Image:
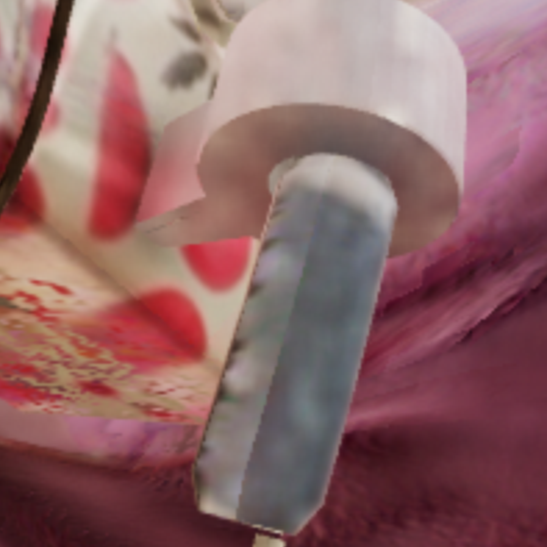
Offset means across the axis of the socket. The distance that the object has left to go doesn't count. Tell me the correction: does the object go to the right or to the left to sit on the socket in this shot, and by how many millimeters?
To the left, 2 millimeters
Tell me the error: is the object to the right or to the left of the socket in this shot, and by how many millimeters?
To the right, 2 millimeters
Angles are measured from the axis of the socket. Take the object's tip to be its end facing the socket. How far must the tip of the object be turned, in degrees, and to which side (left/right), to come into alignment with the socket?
4 degrees, left
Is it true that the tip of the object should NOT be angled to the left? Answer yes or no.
no
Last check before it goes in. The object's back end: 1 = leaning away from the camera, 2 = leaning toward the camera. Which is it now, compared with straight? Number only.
1
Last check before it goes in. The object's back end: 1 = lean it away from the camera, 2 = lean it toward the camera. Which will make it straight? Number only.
2
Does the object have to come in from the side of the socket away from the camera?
No
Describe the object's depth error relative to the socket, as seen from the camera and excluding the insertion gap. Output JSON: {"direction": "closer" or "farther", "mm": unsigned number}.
{"direction": "closer", "mm": 11}
